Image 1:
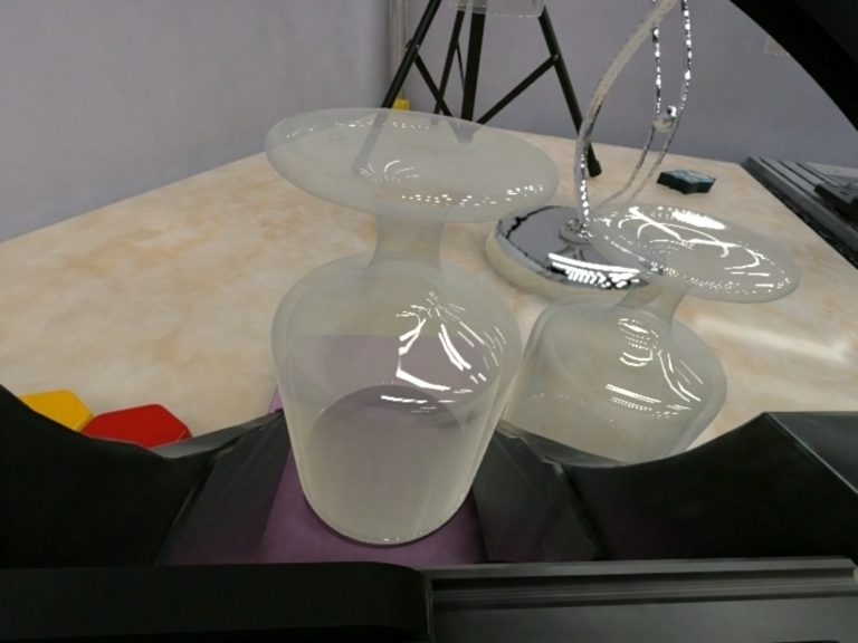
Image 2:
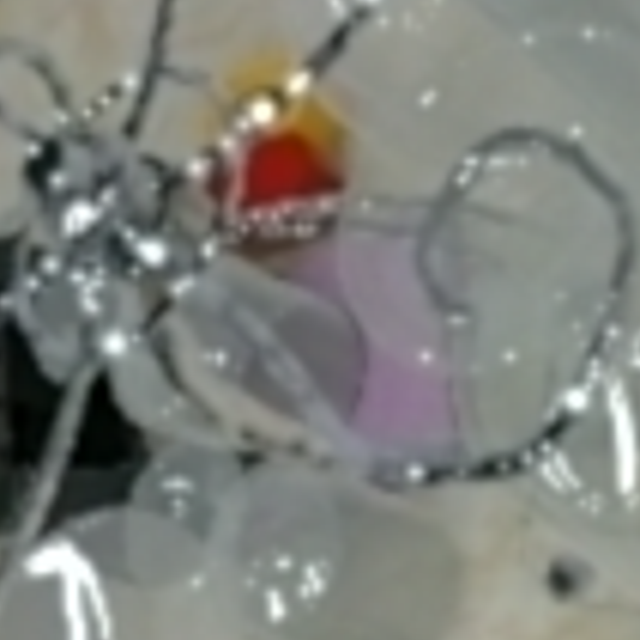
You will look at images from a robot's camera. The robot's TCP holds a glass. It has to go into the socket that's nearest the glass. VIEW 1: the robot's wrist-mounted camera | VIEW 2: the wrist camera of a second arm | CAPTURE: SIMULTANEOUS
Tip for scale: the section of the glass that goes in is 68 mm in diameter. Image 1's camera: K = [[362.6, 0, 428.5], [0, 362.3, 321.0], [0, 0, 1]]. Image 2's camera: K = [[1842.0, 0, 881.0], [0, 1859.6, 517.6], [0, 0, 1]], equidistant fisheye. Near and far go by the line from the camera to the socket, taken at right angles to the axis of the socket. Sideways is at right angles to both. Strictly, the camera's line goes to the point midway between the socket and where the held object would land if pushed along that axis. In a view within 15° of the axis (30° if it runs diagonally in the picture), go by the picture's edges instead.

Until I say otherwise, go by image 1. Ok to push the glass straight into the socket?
Not yet. Tilt the glass's rear end 3° to the left, pivoting on its leading end. Then guide it straight in.
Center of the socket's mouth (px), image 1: (388, 451)
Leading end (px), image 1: (389, 448)
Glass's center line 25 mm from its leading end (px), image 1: (392, 411)
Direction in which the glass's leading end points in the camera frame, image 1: [-0.12, 0.76, 0.64]
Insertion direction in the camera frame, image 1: [-0.07, 0.77, 0.63]
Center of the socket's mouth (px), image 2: (299, 384)
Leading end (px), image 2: (296, 383)
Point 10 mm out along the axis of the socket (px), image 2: (282, 376)
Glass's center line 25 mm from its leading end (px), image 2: (252, 366)
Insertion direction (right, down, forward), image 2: [0.42, 0.25, 0.87]
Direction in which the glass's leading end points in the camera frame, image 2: [0.42, 0.20, 0.88]
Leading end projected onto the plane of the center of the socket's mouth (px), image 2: (299, 385)
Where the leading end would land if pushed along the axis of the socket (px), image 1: (389, 451)
